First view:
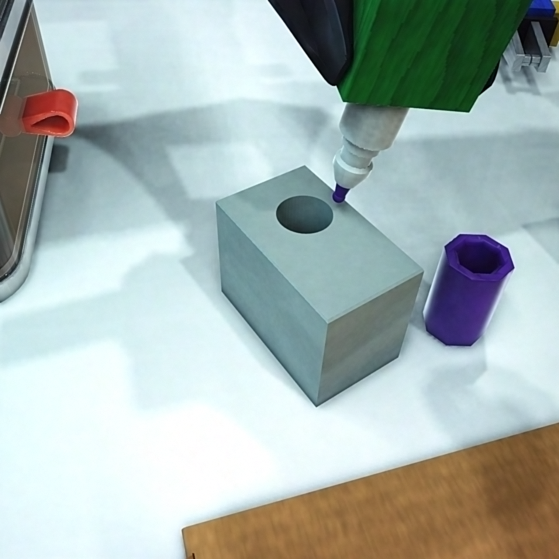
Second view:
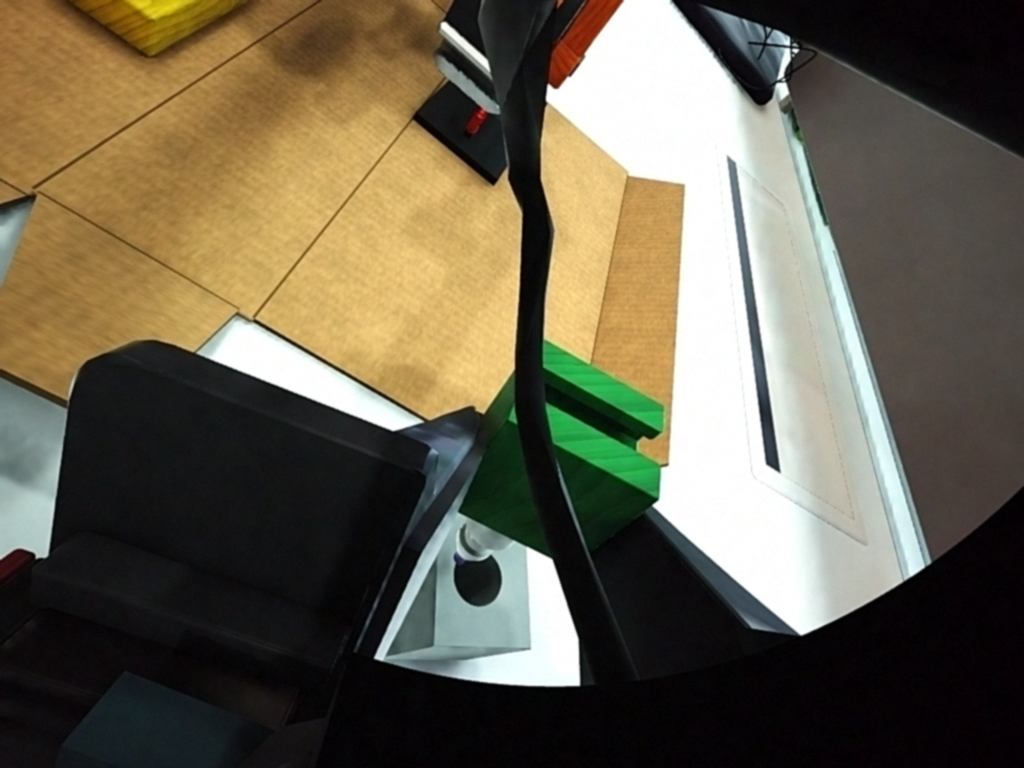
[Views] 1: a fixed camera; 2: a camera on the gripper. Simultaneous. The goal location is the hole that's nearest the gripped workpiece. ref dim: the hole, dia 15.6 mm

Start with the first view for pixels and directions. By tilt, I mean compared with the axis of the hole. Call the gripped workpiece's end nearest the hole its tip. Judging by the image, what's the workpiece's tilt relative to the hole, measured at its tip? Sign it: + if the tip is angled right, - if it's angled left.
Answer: -12°
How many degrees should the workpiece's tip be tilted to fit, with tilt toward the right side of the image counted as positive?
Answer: 12°
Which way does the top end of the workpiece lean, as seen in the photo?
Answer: Right
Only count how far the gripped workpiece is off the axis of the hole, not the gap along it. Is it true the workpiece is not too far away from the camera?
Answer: No
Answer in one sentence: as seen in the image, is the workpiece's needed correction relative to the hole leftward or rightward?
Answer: Its needed correction is leftward.
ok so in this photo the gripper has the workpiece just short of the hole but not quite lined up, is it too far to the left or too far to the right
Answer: too far to the right
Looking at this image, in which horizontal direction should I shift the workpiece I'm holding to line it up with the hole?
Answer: To the left.
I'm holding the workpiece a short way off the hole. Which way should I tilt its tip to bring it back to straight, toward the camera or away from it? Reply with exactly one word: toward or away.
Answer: toward
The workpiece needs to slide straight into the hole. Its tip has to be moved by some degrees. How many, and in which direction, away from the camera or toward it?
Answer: 2 degrees, toward the camera.
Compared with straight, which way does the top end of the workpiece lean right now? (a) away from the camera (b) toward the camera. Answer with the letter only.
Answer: b
